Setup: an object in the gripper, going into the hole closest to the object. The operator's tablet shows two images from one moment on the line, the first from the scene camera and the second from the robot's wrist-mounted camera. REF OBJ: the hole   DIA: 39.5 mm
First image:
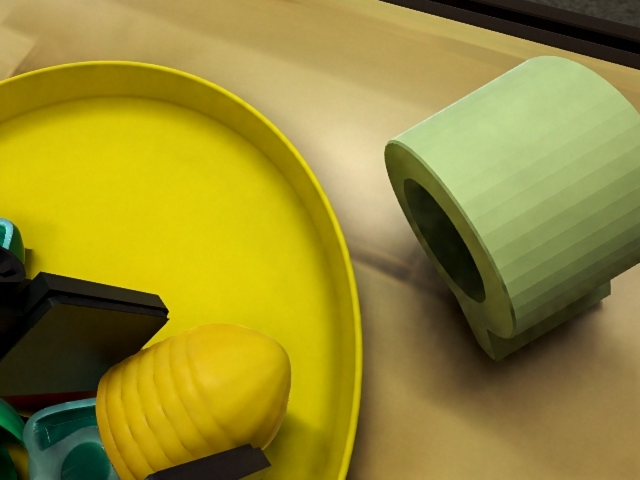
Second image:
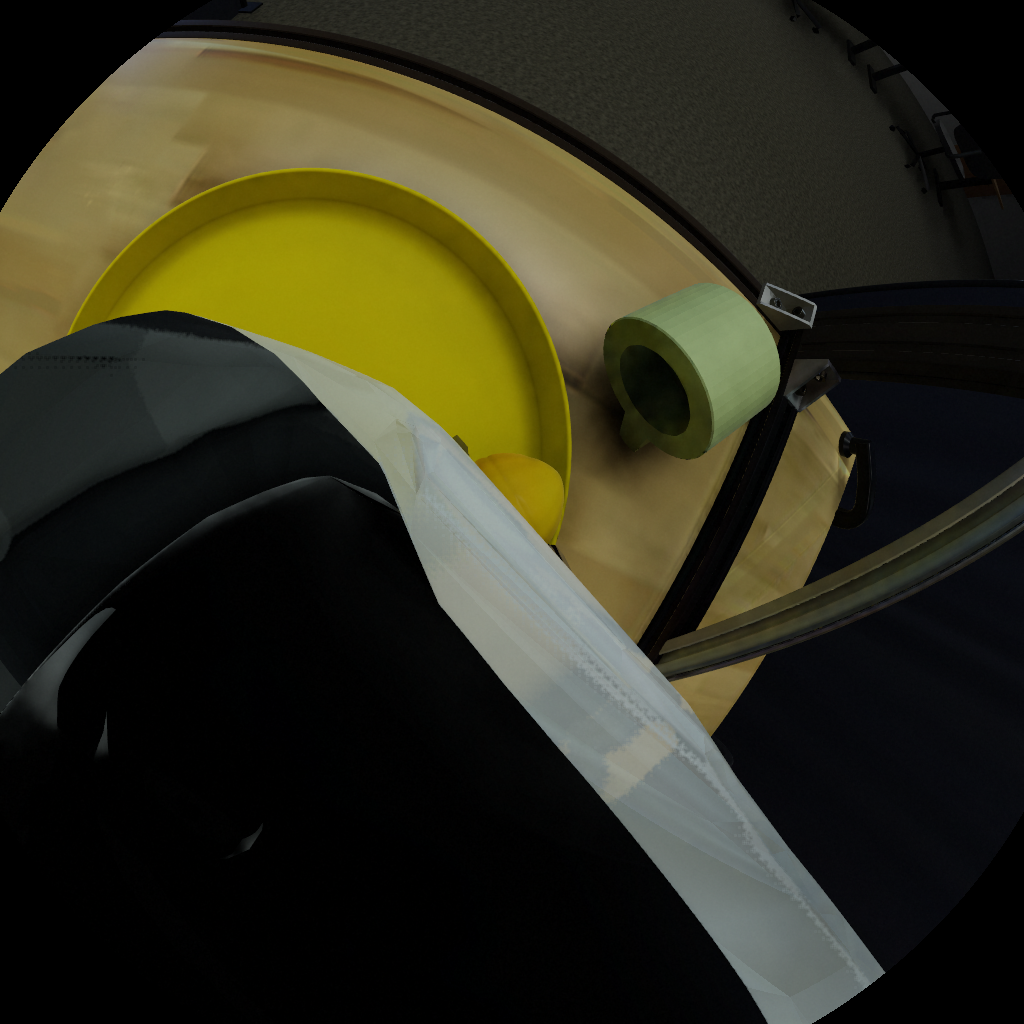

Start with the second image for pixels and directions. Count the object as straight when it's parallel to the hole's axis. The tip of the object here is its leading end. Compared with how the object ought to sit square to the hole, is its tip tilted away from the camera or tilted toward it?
Toward it
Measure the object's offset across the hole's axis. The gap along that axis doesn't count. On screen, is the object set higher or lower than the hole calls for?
lower
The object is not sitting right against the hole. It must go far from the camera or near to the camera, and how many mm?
Far from the camera, by 4 mm.
